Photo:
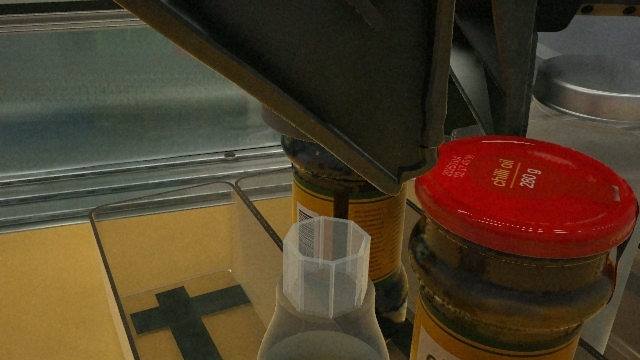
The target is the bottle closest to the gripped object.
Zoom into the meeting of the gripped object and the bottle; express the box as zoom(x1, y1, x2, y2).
zoom(200, 60, 450, 310)
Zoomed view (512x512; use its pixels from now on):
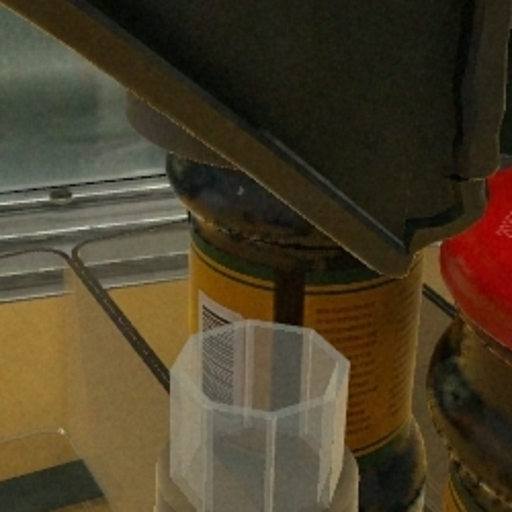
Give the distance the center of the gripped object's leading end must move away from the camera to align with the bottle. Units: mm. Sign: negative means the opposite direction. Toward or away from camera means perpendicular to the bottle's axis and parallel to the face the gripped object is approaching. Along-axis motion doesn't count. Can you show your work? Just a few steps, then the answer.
Bottom at (253, 121), bottle at (260, 366)
Gap along the axis ≈ 31.2 mm
Pushed straight on, it lands at (247, 368)
Its miss has a component of 2.7 px toward the camera
Scale that way ≈ 4.76 px/mm
Offset = 2.7 / 4.76 = 0.6 mm
Final answer: 0.6
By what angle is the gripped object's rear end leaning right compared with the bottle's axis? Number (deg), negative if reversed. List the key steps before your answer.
Bottom at (253, 121)
10 mm back along its center line: (262, 29)
If it were straight, that would be at (255, 30)
The difference has a component of 7.0 px right
At about 9.84 px/mm, that's 7.0 / 9.84 = 0.7 mm
Its rear end leans asin(0.7 / 10) = 4° that way, so its bottom points left
Final answer: 4
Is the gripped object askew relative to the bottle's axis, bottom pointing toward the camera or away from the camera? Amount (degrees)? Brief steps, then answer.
If it were straight, the gripped object would be seen about 67° from end-on
It's seen about 69° from end-on
Its rear end leans 69 - 67 = 2° away from the camera, so its bottom points toward the camera
Final answer: toward, 2°
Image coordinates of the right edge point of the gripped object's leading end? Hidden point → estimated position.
(380, 133)
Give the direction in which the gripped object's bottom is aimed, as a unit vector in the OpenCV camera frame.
[-0.09, 0.89, 0.45]
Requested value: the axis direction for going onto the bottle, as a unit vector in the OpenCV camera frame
[-0.02, 0.88, 0.47]
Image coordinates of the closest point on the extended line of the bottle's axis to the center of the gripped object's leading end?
(268, 119)
